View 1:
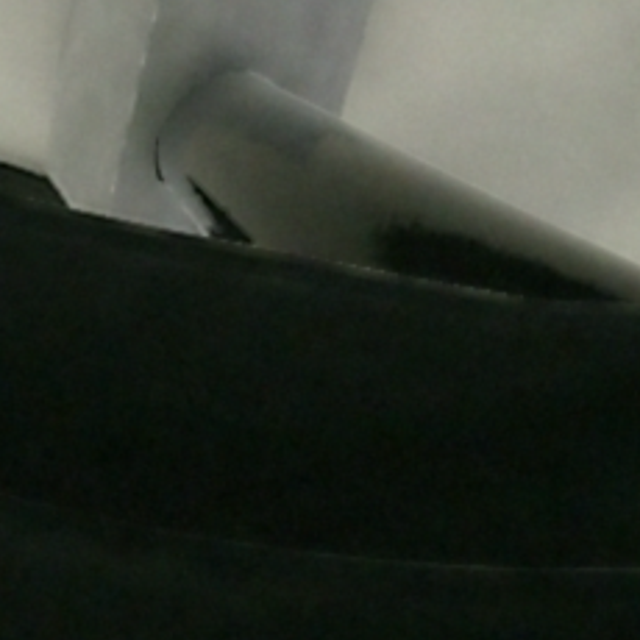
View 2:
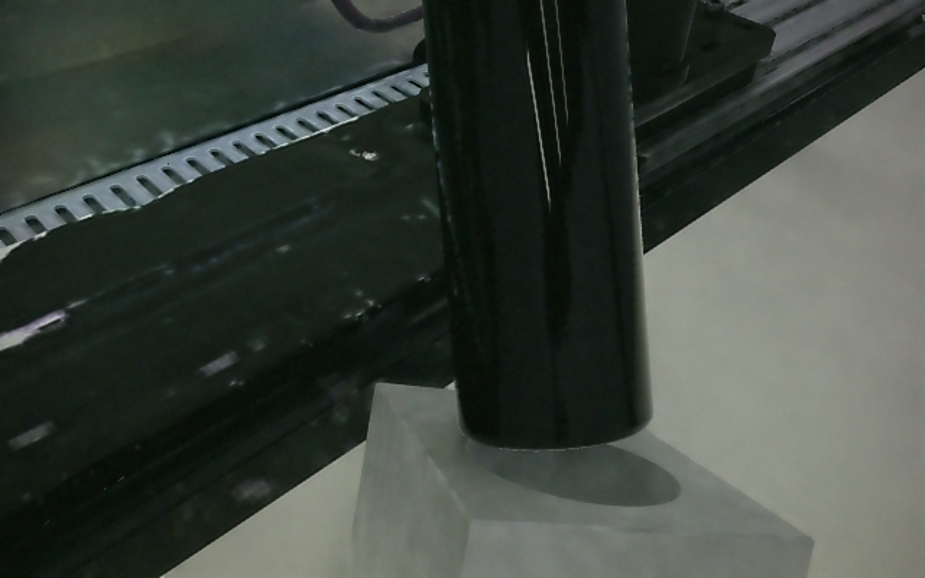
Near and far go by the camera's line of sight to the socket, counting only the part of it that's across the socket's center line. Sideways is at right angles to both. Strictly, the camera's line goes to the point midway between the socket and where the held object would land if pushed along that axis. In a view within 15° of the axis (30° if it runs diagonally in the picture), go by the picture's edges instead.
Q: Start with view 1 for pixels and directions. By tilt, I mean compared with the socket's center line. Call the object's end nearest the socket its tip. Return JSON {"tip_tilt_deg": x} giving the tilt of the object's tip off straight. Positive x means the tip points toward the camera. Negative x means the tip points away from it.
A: {"tip_tilt_deg": -14.5}
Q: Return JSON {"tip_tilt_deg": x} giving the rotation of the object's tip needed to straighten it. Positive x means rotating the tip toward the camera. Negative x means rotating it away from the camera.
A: {"tip_tilt_deg": 14.5}
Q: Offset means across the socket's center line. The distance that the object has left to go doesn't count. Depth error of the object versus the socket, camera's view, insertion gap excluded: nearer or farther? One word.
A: nearer
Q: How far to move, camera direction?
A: 4.1 mm away from the camera.
